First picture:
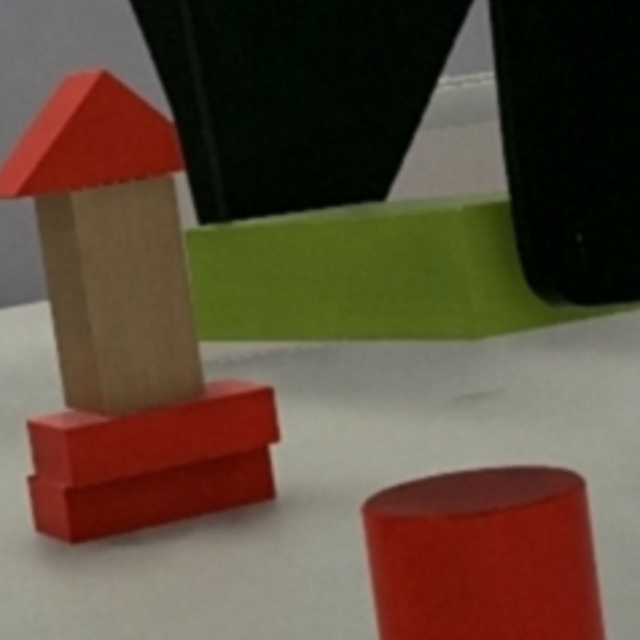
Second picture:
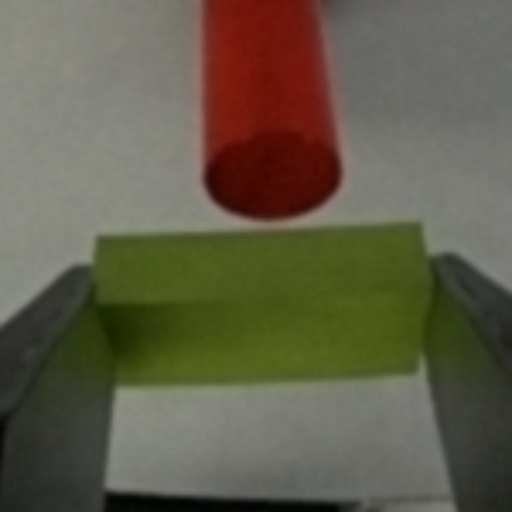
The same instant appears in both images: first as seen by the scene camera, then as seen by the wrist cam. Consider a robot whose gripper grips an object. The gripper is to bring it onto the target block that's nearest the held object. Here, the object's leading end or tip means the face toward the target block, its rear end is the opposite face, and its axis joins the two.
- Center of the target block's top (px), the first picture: (472, 489)
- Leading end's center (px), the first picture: (418, 324)
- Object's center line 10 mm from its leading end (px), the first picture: (408, 233)
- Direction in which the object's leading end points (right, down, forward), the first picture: [0.12, 0.99, 0.07]
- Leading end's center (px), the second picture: (261, 277)
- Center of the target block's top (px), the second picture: (273, 180)
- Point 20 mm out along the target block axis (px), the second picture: (280, 277)
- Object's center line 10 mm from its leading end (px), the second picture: (263, 328)
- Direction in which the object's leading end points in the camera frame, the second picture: [-0.04, -0.68, 0.74]
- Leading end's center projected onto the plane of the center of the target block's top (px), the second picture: (255, 188)
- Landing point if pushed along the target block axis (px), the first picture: (441, 491)
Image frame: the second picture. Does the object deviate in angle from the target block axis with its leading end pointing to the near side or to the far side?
Far side
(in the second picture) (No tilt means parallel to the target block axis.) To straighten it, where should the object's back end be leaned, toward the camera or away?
It should be leaned away from the camera.
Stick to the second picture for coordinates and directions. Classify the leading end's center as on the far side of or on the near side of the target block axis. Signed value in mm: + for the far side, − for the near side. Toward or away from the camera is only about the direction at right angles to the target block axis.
+2
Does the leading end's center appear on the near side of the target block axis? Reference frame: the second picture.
No
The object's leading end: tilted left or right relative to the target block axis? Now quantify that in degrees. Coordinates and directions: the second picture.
1 deg right
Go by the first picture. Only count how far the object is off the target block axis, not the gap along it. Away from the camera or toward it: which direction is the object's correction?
Toward the camera.
